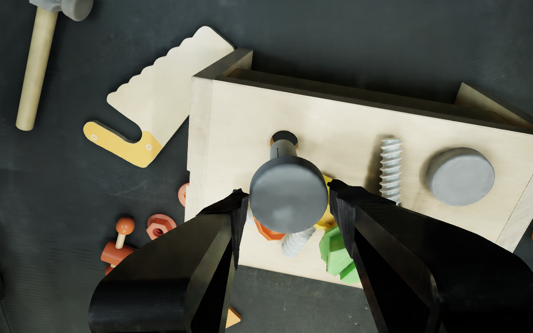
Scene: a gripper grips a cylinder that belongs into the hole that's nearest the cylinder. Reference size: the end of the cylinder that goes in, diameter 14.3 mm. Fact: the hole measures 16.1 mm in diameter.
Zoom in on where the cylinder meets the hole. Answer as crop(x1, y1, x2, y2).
crop(230, 120, 330, 220)
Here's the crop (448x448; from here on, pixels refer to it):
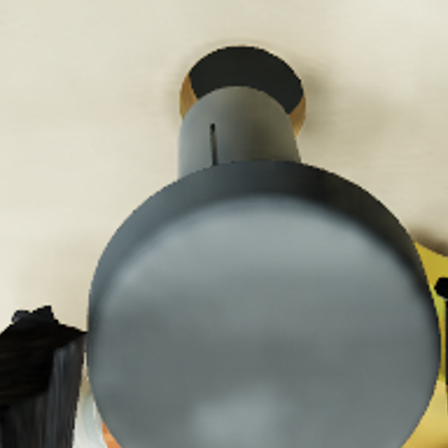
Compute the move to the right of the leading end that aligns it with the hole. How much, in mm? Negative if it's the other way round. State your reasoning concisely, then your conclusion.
Leading end at (235, 139), hole at (242, 105)
Gap along the axis ≈ 11.3 mm
Pushed straight in, it lands at (242, 104)
Its miss has a component of 0.5 px to the right
Scale that way ≈ 7.83 px/mm
Offset = 0.5 / 7.83 = 0.1 mm
=> -0.1
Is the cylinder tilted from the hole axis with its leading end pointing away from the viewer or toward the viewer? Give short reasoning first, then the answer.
Leading end at (235, 139)
50 mm back along its center line: (261, 340)
If it were straight, that would be at (193, 352)
The difference has a component of 22.8 px toward the viewer
At about 9.19 px/mm, that's 22.8 / 9.19 = 2.5 mm
Its rear end leans asin(2.5 / 50) = 3° that way, so its leading end points away from the viewer
=> away
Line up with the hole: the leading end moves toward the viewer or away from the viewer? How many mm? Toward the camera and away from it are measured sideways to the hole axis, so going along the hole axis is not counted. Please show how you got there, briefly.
Leading end at (235, 139), hole at (242, 105)
Gap along the axis ≈ 11.3 mm
Pushed straight in, it lands at (242, 104)
Its miss has a component of 0.8 px toward the viewer
Scale that way ≈ 7.24 px/mm
Offset = 0.8 / 7.24 = 0.1 mm
=> 0.1 mm away
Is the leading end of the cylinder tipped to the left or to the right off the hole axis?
left
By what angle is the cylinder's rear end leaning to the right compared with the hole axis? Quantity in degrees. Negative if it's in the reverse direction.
7
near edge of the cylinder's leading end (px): (246, 85)
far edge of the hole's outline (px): (230, 162)
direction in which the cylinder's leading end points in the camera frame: [-0.01, -0.41, 0.91]
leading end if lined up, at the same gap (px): (235, 140)
